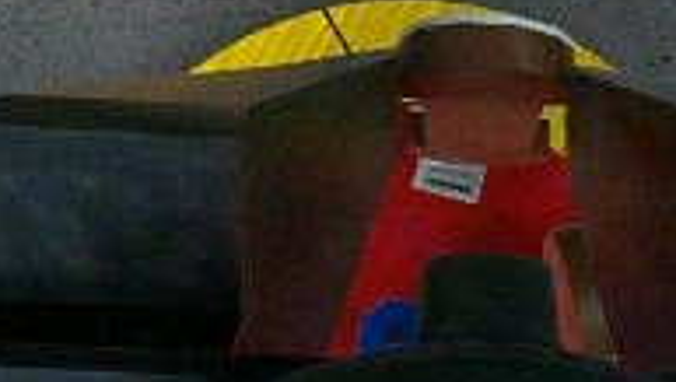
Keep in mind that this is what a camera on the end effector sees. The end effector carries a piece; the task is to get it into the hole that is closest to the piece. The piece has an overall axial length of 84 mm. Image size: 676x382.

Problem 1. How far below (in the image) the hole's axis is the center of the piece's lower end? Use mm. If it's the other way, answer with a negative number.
-3
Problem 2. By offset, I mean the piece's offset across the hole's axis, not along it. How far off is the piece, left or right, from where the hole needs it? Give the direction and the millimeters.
6 mm right
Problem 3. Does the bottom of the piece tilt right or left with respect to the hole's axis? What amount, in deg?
right, 1°
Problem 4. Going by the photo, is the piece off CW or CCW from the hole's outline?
It's off 12° CCW.
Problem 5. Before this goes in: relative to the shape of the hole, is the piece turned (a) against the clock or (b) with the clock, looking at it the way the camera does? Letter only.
a
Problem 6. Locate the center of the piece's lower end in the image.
[475, 161]
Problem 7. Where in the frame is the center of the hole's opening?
[449, 177]
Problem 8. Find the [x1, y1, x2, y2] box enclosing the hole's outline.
[418, 156, 479, 197]
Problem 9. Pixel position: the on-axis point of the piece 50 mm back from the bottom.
[482, 101]
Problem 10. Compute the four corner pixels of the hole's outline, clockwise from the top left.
[425, 156], [479, 171], [472, 197], [418, 183]
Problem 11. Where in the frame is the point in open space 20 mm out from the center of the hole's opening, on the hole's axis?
[449, 158]
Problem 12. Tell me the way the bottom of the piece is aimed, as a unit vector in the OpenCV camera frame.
[-0.03, 0.29, 0.96]
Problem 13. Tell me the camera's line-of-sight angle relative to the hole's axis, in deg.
10°
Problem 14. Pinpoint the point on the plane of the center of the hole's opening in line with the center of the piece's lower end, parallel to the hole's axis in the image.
[475, 165]
